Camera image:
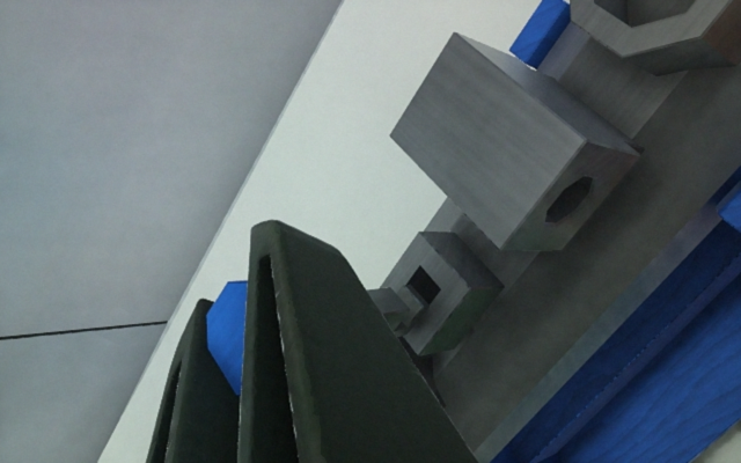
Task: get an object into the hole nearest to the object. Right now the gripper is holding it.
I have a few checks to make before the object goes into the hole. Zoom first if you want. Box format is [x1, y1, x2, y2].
[300, 220, 460, 380]
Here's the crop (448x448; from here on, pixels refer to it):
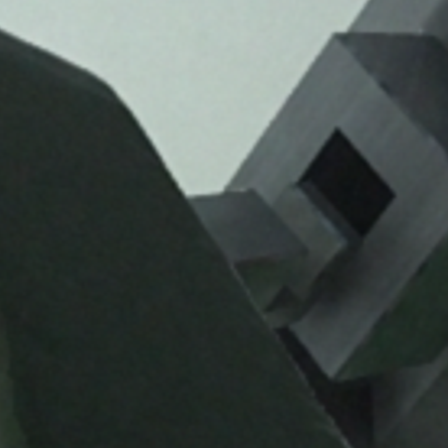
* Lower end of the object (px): [304, 251]
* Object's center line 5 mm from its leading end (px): [264, 258]
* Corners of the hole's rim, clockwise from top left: [337, 124], [397, 195], [327, 288], [270, 217]
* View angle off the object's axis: 33 deg
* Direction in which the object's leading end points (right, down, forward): [0.58, 0.00, 0.82]
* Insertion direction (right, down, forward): [0.68, 0.02, 0.74]
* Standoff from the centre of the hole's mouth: 1.3 mm
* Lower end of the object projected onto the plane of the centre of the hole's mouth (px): [316, 250]
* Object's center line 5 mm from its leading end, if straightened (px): [256, 256]
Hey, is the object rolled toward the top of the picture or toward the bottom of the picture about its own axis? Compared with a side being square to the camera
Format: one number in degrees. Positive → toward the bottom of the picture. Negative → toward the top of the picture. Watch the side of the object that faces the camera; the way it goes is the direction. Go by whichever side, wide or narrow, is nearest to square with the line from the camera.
-36
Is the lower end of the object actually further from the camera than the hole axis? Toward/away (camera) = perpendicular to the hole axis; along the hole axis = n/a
Yes
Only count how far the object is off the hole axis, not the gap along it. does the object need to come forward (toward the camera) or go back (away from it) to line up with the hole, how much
forward, 1.7 mm
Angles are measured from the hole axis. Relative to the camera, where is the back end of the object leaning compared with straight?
Toward the camera
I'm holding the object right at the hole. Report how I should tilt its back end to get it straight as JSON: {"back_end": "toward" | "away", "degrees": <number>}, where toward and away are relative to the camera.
{"back_end": "away", "degrees": 7}
